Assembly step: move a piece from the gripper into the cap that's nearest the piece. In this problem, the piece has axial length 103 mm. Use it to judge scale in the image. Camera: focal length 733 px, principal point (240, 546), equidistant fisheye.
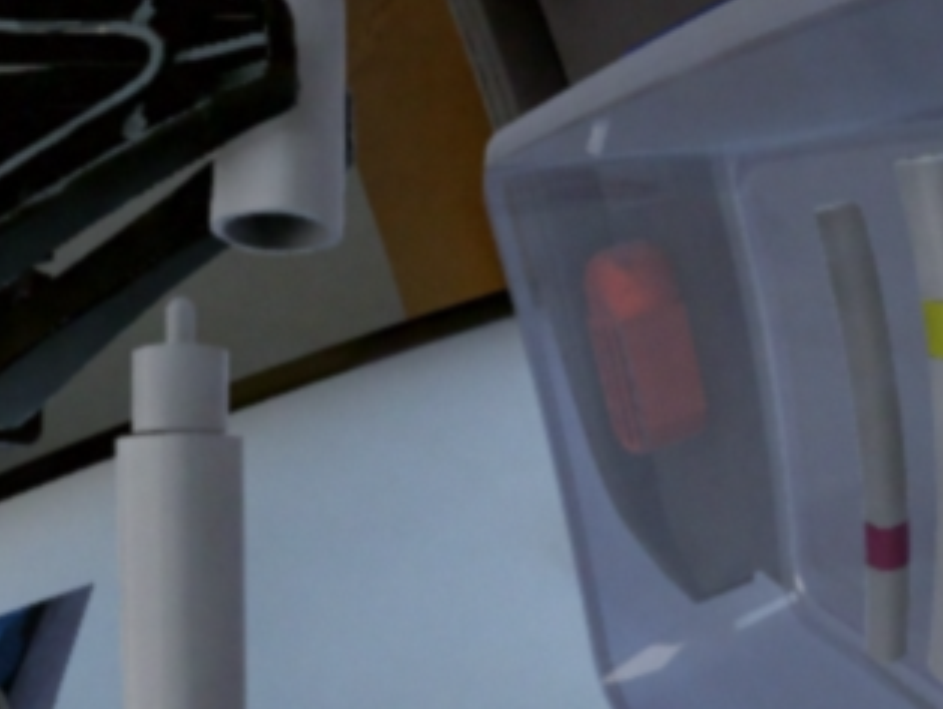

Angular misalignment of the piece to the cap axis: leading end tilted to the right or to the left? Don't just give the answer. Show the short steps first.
Leading end at (180, 297)
30 mm back along its center line: (182, 570)
If it were straight, that would be at (164, 570)
The difference has a component of 18.2 px to the right
At about 9.2 px/mm, that's 18.2 / 9.2 = 2.0 mm
Its tail end leans asin(2.0 / 30) = 4° that way, so its leading end points to the left
Answer: Left
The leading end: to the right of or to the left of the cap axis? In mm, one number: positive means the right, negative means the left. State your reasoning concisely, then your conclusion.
Leading end at (180, 297), cap at (276, 232)
Gap along the axis ≈ 5.8 mm
Pushed straight in, it lands at (184, 248)
Its miss has a component of 91.2 px to the left
Scale that way ≈ 9.35 px/mm
Offset = 91.2 / 9.35 = 9.8 mm
Answer: -9.8
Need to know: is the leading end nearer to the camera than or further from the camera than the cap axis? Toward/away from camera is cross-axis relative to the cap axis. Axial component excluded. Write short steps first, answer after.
Leading end at (180, 297), cap at (276, 232)
Gap along the axis ≈ 5.8 mm
Pushed straight in, it lands at (184, 248)
Its miss has a component of 21.4 px further from the camera
Scale that way ≈ 3.18 px/mm
Offset = 21.4 / 3.18 = 6.7 mm
Answer: Further
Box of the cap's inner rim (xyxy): [223, 212, 330, 250]
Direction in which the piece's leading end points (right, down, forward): [-0.01, -1.00, -0.08]
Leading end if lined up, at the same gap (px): (273, 285)
